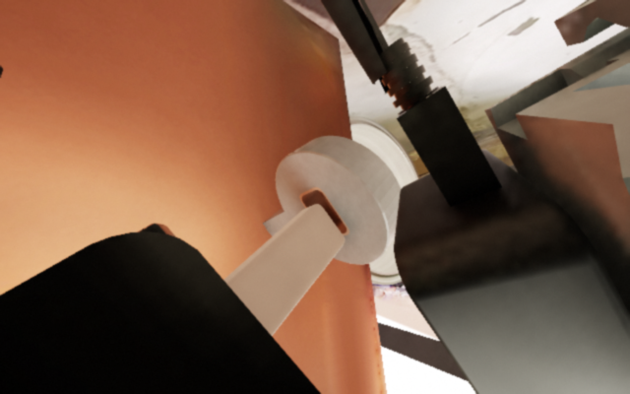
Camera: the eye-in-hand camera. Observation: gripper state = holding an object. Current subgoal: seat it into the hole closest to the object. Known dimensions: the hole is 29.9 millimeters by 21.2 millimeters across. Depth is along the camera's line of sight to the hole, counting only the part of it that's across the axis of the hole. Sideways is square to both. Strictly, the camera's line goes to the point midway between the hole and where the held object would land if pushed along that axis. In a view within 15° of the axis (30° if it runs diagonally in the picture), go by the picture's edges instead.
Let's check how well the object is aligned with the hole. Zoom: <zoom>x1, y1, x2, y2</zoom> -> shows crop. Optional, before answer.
<zoom>210, 130, 420, 340</zoom>
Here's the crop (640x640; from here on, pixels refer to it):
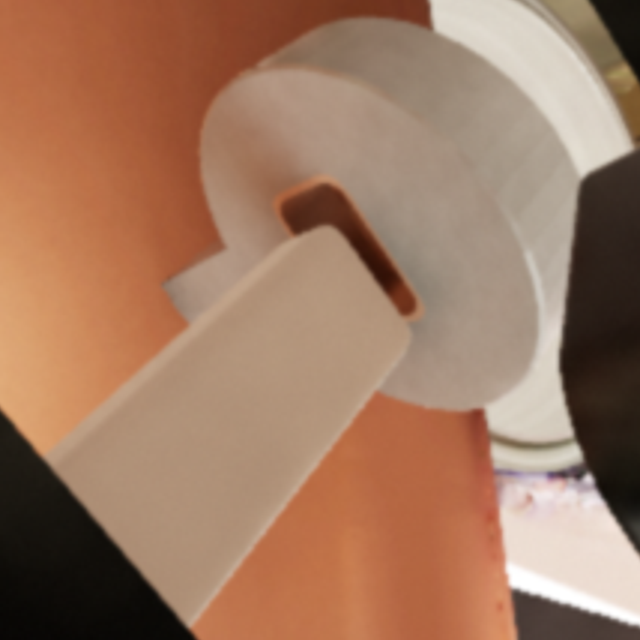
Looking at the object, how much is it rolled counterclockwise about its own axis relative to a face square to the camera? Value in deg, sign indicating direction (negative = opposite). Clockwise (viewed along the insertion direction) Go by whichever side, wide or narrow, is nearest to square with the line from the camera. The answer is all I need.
-18
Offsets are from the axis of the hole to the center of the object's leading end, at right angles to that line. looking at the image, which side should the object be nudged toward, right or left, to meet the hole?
left
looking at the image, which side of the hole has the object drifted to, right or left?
right
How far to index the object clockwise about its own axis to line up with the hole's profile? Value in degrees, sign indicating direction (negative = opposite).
2
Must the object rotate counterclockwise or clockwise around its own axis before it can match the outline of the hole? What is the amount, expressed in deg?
clockwise, 2°
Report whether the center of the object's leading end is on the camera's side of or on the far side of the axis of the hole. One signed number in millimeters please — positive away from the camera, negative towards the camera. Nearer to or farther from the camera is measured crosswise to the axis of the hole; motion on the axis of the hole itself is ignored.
1.9
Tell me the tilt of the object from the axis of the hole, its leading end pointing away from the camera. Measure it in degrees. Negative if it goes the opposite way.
1
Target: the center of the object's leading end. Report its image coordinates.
(352,284)
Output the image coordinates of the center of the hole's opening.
(345,256)
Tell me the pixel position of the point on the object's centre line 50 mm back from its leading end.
(155,494)
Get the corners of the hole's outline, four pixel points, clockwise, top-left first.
(272,205), (333,177), (425,312), (354,323)
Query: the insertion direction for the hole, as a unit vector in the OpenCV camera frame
[0.61, -0.53, 0.59]
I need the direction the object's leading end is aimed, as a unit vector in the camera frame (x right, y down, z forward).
[0.60, -0.53, 0.60]
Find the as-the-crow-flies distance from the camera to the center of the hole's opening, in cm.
12.5 cm
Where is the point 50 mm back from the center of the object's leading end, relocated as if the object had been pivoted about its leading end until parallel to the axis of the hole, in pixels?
(153,494)
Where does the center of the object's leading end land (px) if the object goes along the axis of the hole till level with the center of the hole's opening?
(358,277)
